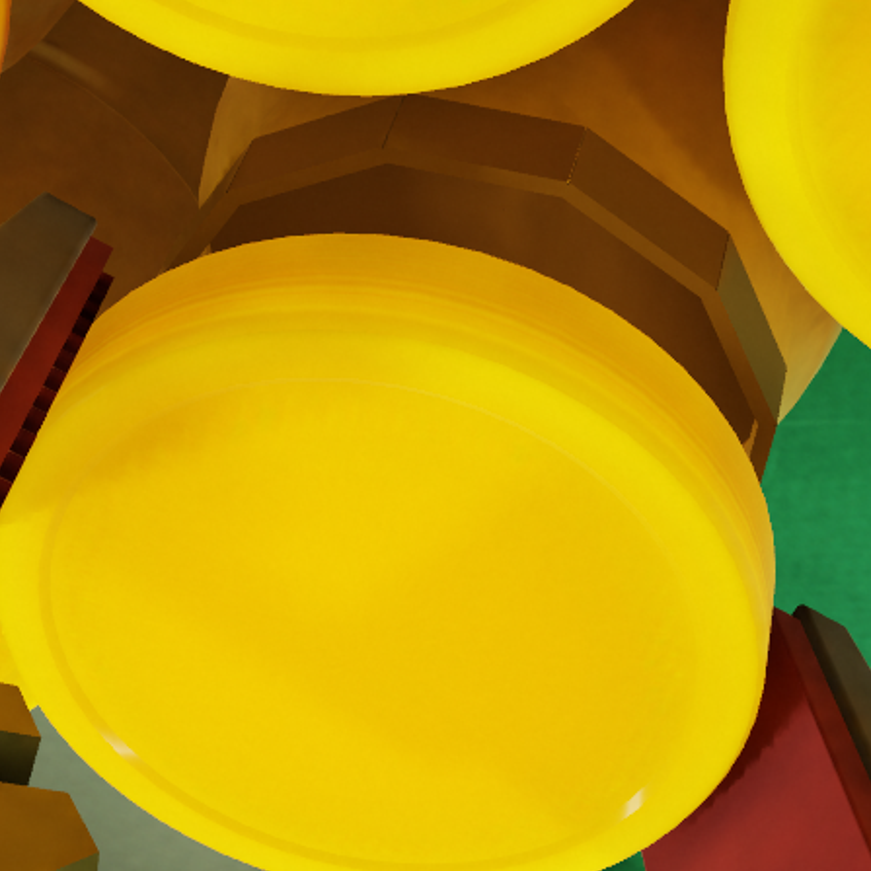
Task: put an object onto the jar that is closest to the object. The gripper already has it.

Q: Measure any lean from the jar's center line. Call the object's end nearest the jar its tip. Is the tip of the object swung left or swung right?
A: It's swung left.

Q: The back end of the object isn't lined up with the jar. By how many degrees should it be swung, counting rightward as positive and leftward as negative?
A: -3°

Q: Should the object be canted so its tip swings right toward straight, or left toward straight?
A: Right

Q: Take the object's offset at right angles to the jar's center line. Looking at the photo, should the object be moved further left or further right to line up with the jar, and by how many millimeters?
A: Further right, 0.7 mm

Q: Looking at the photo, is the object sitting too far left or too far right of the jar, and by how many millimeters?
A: Too far left, 0.7 mm

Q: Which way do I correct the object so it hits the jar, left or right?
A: right

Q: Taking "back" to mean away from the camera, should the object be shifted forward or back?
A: forward

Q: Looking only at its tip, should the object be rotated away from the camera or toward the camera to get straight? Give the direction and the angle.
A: Toward the camera, 7°
